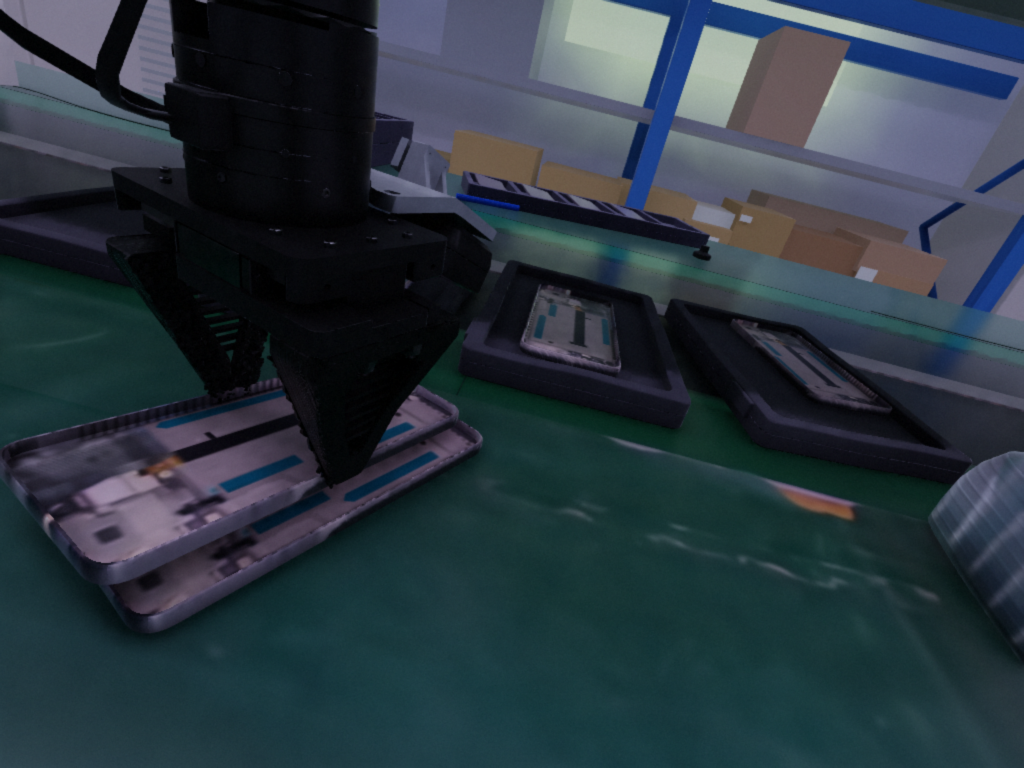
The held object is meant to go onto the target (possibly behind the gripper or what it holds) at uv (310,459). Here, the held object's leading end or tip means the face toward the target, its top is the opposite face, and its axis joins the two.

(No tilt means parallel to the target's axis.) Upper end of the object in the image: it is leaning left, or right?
right
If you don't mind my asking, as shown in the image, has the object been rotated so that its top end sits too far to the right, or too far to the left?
Its top end sits 2° too far to the right.
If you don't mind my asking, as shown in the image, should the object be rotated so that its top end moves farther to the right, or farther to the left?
Its top end should move 2° farther to the left.
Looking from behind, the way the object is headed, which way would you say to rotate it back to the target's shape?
Clockwise.
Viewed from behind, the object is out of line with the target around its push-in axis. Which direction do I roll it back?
Clockwise
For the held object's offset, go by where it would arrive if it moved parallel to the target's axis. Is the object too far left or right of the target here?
left
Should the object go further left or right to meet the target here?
right
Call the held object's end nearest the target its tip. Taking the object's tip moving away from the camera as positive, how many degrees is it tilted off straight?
-3°
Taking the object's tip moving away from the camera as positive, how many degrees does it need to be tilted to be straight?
3°
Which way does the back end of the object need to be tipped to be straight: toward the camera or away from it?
The back end needs to be tipped toward the camera.
